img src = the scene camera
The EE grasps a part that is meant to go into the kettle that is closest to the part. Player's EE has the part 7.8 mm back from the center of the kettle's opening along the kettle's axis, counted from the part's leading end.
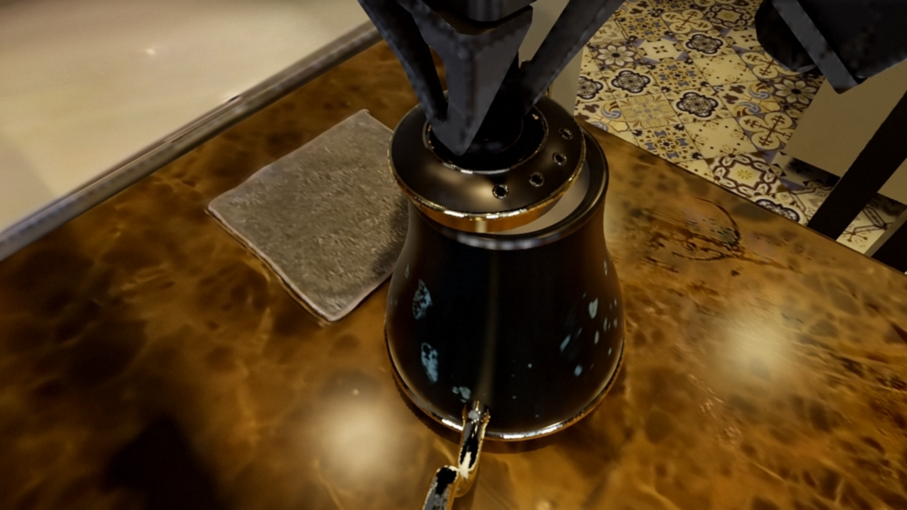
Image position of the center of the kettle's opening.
(505, 163)
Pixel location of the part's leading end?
(485, 170)
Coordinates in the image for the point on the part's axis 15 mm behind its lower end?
(485, 142)
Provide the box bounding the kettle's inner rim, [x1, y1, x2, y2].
[413, 106, 600, 235]
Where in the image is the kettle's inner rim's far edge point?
(504, 105)
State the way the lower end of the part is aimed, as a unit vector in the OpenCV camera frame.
[0.07, 0.60, 0.80]
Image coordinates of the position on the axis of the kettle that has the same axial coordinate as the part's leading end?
(505, 150)
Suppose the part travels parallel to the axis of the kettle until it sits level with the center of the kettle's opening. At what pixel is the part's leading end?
(486, 183)
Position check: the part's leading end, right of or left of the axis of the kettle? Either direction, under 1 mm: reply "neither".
left
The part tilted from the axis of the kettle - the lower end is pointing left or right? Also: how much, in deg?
0°
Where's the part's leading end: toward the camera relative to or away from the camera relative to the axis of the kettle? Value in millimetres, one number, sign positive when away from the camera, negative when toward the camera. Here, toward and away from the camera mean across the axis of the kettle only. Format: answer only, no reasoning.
-12
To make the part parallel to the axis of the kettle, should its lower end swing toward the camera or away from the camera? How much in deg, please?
0°
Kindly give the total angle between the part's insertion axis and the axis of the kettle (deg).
0°
